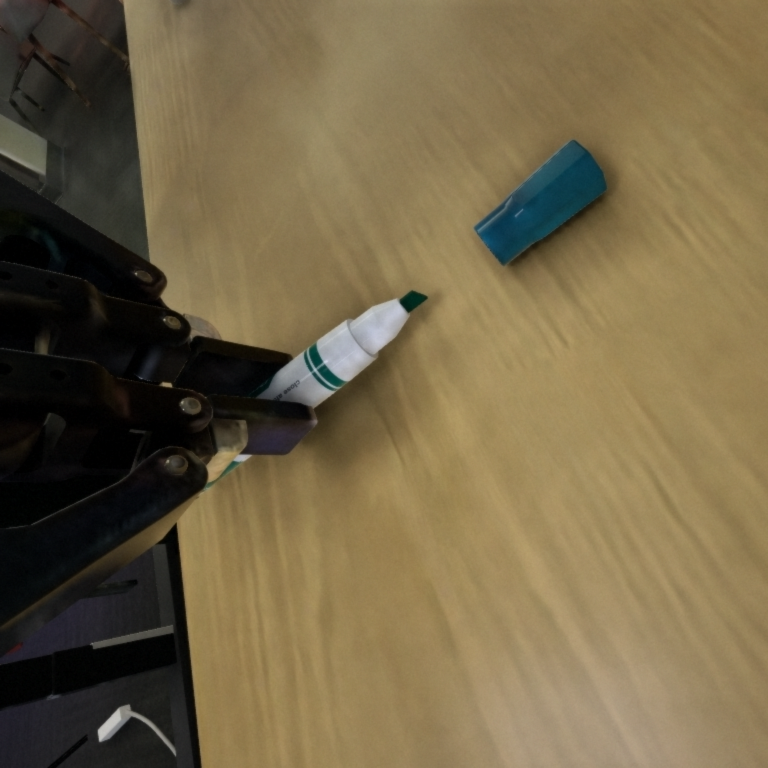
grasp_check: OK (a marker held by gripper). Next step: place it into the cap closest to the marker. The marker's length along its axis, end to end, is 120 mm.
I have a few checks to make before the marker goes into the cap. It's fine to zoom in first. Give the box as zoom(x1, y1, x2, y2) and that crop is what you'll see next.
zoom(320, 180, 510, 370)
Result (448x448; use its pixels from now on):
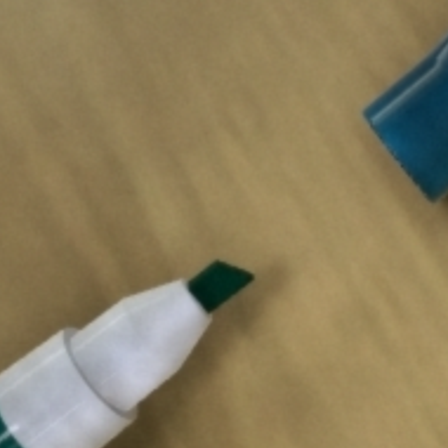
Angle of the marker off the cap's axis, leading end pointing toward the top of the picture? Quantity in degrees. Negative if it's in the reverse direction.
-2
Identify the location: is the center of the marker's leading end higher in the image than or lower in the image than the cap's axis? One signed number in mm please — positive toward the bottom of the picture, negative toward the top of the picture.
-1
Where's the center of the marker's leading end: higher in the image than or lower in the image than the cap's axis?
Higher
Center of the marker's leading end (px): (247,268)
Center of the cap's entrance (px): (396,159)
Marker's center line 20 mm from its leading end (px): (130,358)
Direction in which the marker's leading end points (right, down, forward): [0.77, -0.55, -0.32]
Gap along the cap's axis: 23 mm
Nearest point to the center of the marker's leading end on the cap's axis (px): (254,276)
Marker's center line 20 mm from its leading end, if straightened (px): (133,363)
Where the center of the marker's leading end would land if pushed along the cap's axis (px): (389,150)
